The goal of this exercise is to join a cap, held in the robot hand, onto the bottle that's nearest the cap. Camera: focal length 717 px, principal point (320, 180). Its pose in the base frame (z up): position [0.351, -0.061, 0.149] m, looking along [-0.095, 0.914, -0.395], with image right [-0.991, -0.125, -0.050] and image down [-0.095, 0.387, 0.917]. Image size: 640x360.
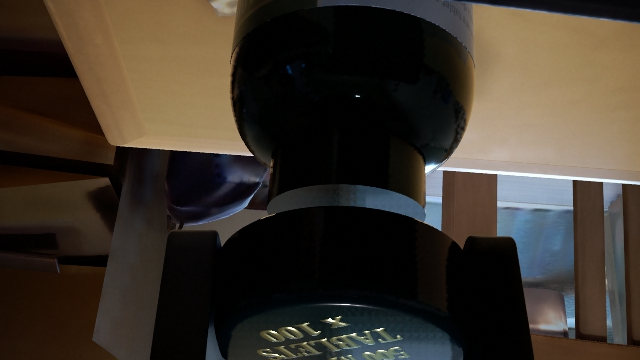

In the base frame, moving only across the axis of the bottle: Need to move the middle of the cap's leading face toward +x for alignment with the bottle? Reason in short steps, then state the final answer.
Move to the right ≈ 0.2 mm, along [-0.99, -0.14, 0.00]
Move away from the viewer ≈ 17.2 mm, along [-0.14, 0.99, 0.00]
x: 0.2 × -0.99 + 17.2 × -0.14 = -2.6 mm
=> No
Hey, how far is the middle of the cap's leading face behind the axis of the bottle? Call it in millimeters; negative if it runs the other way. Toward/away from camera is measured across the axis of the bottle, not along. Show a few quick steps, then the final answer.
Leading end at (342, 268), bottle at (346, 215)
Gap along the axis ≈ 15.6 mm
Pushed straight on, it lands at (346, 179)
Its miss has a component of 35.5 px toward the viewer
Scale that way ≈ 2.06 px/mm
Offset = 35.5 / 2.06 = 17.2 mm
=> -17.2
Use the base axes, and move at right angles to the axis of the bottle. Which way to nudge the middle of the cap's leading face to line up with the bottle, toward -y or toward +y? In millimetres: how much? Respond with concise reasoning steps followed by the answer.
Move to the right ≈ 0.2 mm, along [-0.99, -0.14, 0.00]
Move away from the viewer ≈ 17.2 mm, along [-0.14, 0.99, 0.00]
y: 0.2 × -0.14 + 17.2 × 0.99 = 17.0 mm
=> +y, 17.0 mm
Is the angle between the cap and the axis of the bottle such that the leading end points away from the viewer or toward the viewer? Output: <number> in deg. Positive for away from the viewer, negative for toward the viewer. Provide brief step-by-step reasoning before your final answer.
Leading end at (342, 268)
10 mm back along its center line: (340, 327)
If it were straight, that would be at (340, 330)
The difference has a component of 2.4 px toward the viewer
At about 1.33 px/mm, that's 2.4 / 1.33 = 1.8 mm
Its tail end leans asin(1.8 / 10) = 10° that way, so its leading end points away from the viewer
=> 10
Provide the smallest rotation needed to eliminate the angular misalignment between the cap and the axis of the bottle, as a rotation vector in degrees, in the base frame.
[-10, -1, 0]
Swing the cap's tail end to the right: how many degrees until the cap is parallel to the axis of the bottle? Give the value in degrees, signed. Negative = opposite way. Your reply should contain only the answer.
0
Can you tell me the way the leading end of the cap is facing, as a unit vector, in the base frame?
[-0.02, 0.18, -0.98]
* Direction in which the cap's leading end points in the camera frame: [0.05, -0.83, 0.55]
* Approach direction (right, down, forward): [0.05, -0.92, 0.39]
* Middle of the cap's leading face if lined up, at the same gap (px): (343, 295)
